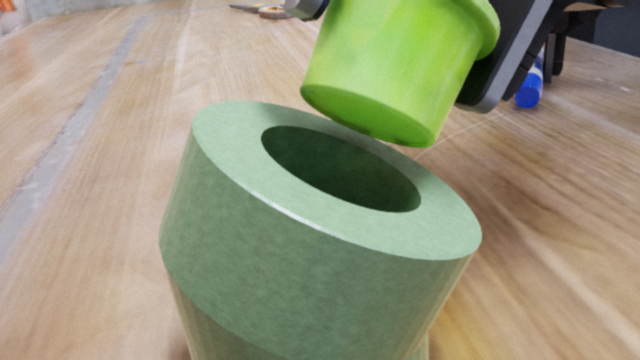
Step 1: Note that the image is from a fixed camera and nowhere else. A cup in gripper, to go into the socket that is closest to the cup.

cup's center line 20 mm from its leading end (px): [391, 55]
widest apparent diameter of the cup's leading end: 146 px
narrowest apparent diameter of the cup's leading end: 34 px
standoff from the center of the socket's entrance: 12 mm
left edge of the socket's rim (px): [264, 130]

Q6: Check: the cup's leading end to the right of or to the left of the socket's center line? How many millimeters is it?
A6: 1 mm right
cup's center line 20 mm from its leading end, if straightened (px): [395, 51]

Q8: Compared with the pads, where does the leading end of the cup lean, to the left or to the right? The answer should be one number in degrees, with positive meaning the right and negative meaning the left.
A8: 0
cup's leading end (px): [365, 119]
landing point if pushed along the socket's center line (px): [348, 158]

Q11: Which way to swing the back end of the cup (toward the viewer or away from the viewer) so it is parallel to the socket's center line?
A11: toward

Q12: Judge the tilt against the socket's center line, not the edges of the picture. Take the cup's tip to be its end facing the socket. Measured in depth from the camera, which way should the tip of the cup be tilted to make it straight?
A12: Away from the camera
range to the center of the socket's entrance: 14.3 cm

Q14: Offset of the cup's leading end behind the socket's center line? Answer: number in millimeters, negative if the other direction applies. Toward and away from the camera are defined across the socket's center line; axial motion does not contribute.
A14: 8
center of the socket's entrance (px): [342, 165]
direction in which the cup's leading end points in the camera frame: [-0.38, 0.92, -0.10]
